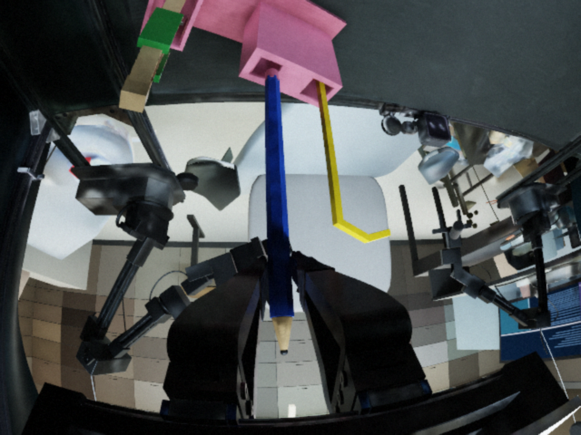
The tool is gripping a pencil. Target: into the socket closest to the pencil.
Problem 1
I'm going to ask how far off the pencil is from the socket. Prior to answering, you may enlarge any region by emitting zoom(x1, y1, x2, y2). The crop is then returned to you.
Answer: zoom(220, 20, 320, 120)
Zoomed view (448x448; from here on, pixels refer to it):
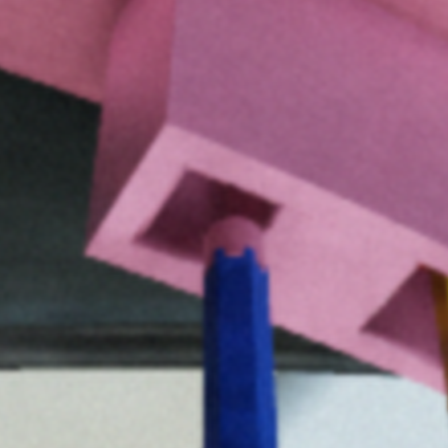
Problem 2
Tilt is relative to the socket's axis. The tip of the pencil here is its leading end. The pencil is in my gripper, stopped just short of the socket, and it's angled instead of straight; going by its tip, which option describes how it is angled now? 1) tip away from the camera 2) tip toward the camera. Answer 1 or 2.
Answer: 1
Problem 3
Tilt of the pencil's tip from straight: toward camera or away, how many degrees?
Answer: Away, 5°
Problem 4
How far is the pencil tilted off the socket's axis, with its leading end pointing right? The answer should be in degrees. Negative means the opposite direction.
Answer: -1
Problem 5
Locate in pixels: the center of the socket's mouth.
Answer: (206, 223)
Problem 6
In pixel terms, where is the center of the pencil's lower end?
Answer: (234, 237)
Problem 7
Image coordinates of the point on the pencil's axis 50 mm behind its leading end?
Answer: (240, 419)
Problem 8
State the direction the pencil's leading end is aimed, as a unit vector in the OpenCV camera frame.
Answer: [-0.06, -0.89, 0.45]
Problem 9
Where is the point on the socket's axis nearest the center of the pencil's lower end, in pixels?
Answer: (206, 239)
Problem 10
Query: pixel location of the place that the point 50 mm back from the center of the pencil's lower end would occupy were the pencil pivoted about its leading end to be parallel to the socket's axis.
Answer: (234, 440)
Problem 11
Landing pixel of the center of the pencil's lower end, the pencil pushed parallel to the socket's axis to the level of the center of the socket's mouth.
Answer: (234, 222)
